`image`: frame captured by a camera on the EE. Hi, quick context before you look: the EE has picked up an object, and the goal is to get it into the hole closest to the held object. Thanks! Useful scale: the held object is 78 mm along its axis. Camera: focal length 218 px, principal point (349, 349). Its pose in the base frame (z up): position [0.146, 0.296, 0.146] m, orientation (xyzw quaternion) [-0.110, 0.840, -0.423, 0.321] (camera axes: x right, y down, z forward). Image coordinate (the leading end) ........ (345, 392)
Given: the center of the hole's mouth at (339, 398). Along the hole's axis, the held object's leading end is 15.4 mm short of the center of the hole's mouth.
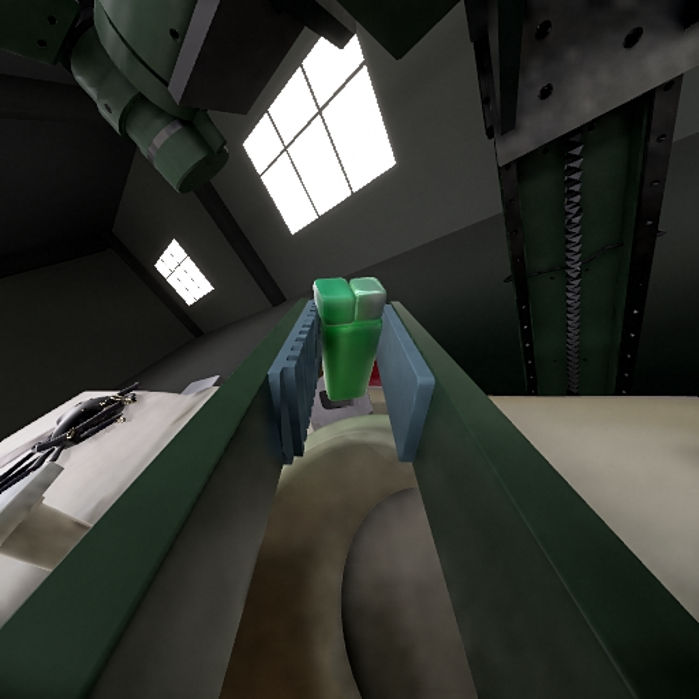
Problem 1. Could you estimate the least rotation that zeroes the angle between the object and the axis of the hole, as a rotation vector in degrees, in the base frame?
[0, 0, 0]

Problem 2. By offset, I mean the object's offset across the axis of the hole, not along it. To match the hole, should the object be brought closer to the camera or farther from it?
Farther

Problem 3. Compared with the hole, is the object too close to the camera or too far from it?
Too close

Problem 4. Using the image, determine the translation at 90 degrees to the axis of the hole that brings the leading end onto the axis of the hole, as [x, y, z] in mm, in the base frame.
[3.3, -0.6, 2.7]

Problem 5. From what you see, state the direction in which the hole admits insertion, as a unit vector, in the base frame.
[0.61, -0.17, -0.78]

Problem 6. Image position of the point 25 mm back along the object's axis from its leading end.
(347, 372)

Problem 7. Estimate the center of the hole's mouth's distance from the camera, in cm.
14.5 cm

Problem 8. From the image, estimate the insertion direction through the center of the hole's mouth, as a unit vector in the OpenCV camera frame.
[-0.04, 0.56, 0.83]

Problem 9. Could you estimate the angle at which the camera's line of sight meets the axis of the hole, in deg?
21

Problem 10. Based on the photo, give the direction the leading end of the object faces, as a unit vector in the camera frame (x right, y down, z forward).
[-0.06, 0.56, 0.83]

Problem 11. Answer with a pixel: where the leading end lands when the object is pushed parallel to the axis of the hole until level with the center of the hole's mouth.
(344, 402)

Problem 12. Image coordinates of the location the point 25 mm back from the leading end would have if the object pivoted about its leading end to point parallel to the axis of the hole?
(346, 372)
